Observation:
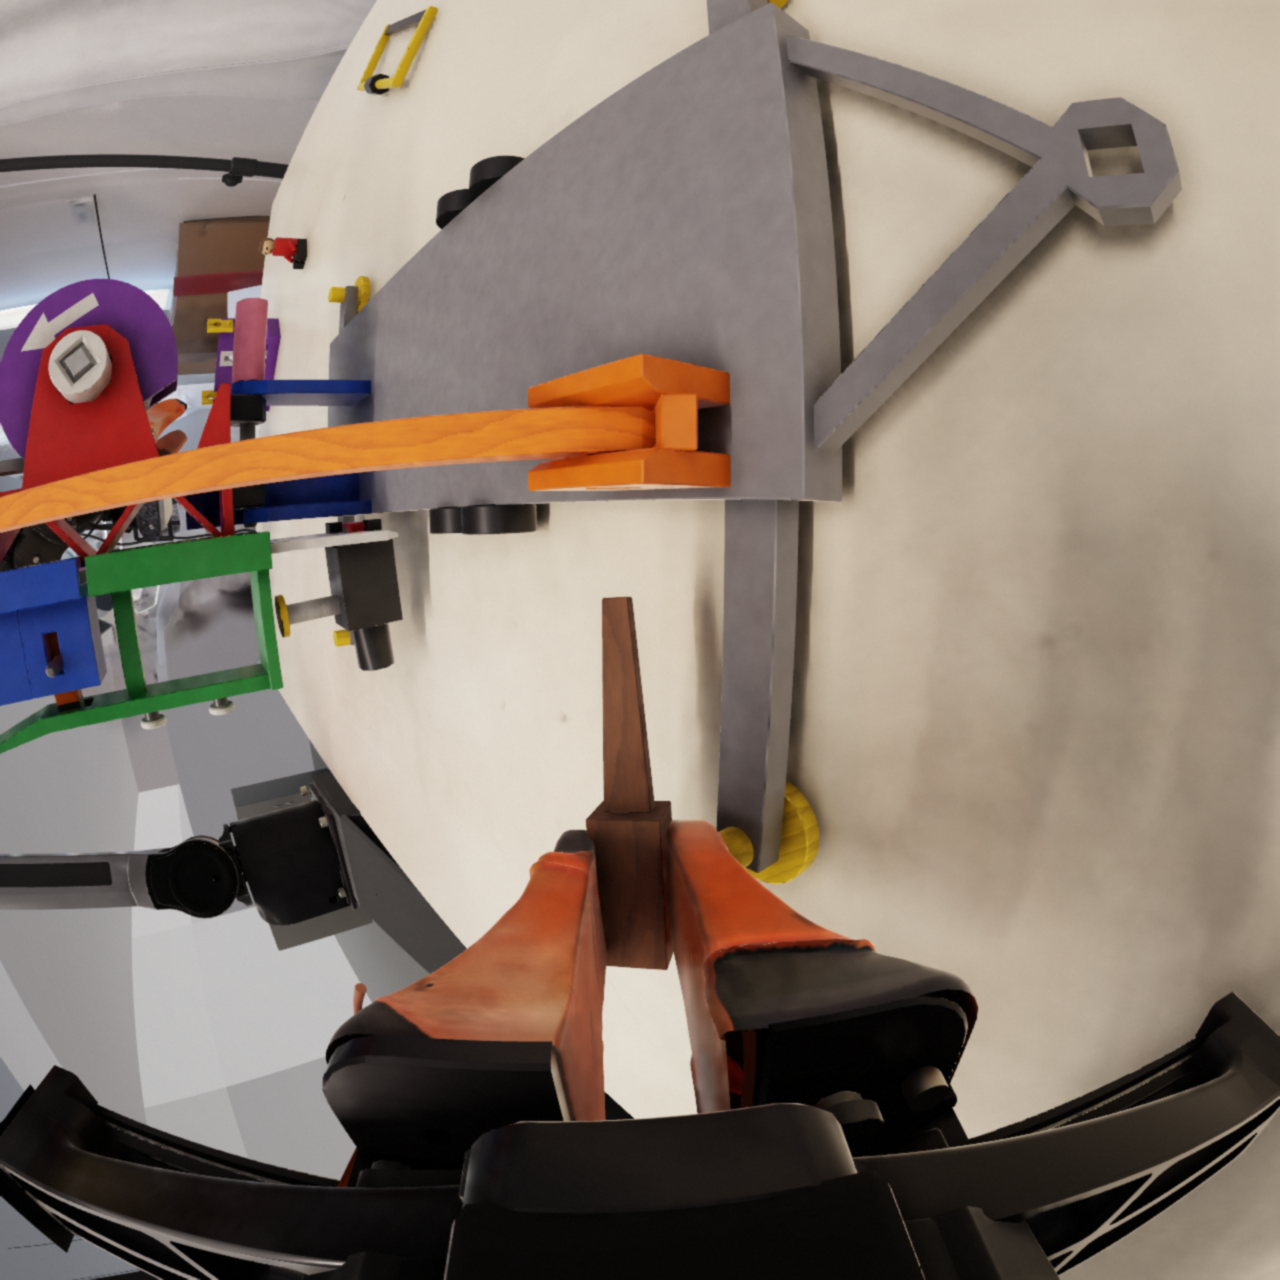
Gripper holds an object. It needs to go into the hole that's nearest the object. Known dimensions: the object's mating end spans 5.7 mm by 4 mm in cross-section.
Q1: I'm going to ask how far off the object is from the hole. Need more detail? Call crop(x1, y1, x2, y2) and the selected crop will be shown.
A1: crop(430, 450, 820, 840)
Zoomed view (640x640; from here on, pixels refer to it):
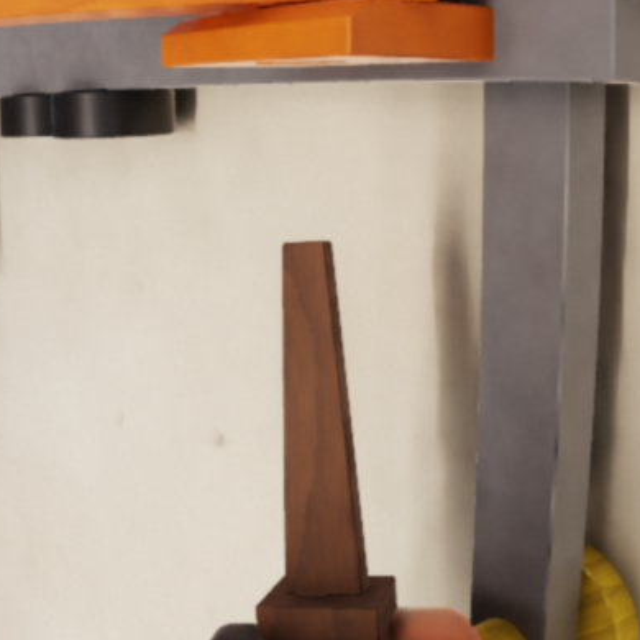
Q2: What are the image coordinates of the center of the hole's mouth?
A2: x=299, y=61
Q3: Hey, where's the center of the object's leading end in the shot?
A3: x=307, y=241
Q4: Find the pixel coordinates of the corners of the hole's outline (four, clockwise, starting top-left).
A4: x=258, y=62, x=341, y=59, x=339, y=61, x=260, y=63
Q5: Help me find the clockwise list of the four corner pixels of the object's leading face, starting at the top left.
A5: x=280, y=242, x=324, y=240, x=332, y=240, x=290, y=243
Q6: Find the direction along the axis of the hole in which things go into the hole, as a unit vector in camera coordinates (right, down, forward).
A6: [-0.03, -0.98, -0.21]
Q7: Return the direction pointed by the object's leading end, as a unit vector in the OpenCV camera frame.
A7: [-0.05, -1.00, -0.04]
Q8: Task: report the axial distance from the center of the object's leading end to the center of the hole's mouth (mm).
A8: 19.9
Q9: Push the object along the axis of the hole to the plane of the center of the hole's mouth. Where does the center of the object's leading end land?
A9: x=301, y=61
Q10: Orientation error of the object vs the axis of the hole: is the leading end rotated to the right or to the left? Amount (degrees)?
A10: 1.3° left
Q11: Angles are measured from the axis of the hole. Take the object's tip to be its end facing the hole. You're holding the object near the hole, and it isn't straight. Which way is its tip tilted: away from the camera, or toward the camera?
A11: away
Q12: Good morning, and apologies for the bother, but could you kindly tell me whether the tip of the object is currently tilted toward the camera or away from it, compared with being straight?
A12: Away
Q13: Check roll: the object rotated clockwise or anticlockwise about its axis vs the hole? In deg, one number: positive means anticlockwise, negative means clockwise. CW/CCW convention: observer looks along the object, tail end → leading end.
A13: 14.7
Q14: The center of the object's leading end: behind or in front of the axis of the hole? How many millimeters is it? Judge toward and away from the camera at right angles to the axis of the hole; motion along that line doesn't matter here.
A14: Unclear from this view: somewhere between 8.0 mm in front and 15.0 mm behind. A closer look or another angle would help.
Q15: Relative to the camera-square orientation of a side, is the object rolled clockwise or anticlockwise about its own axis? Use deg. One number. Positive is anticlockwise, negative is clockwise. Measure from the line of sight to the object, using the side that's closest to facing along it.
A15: 14.4
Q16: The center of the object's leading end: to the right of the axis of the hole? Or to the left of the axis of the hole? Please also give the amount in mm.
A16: 0.2 mm right
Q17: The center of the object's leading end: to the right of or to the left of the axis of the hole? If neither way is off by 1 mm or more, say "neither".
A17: neither
